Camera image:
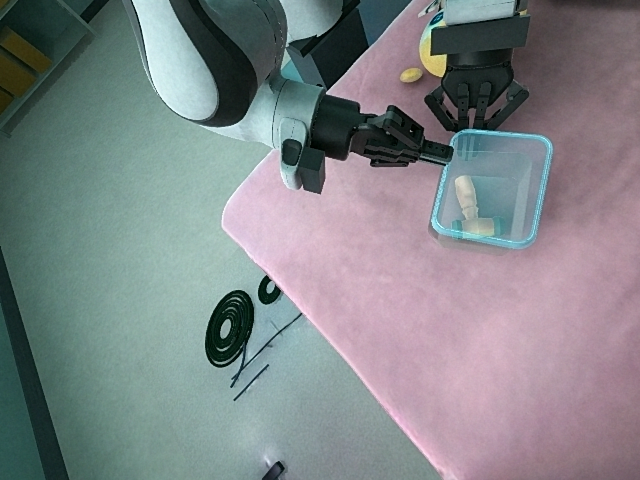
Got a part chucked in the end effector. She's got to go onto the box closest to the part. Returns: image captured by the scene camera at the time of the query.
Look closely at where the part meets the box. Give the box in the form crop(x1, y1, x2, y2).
crop(410, 80, 620, 290)
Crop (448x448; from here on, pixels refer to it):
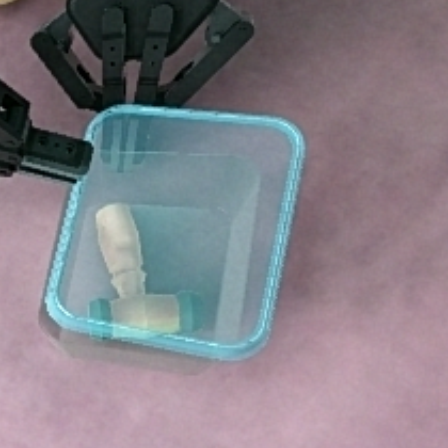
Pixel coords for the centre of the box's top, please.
(146, 248)
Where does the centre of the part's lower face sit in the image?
(170, 226)
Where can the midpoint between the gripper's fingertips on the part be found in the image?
(73, 162)
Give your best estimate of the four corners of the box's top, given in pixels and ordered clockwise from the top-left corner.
(73, 149), (264, 155), (235, 368), (32, 338)
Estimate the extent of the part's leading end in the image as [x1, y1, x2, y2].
[38, 105, 310, 368]
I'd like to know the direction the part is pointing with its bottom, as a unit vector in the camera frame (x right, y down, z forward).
[0.32, 0.23, 0.92]
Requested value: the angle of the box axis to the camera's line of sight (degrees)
27°
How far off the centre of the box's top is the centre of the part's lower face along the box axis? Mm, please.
Can't tell exactly at this size: probably 0 to 28 mm. A closer look would settle it.
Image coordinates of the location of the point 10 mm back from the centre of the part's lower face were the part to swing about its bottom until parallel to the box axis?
(172, 218)
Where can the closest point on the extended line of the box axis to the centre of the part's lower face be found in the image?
(147, 238)
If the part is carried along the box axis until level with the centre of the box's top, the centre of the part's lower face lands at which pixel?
(169, 237)
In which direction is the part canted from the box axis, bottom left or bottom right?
Left
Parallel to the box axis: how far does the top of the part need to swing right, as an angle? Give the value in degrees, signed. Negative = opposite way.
-5
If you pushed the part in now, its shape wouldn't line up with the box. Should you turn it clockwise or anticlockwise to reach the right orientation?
Turn it anticlockwise.
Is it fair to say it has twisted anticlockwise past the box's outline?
No
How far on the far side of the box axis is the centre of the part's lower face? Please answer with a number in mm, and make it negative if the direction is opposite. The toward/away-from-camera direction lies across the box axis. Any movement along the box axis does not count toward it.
8.4
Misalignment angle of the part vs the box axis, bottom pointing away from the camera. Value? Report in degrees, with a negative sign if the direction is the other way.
7
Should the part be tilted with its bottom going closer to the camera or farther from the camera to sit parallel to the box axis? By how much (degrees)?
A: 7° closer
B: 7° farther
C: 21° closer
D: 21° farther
A
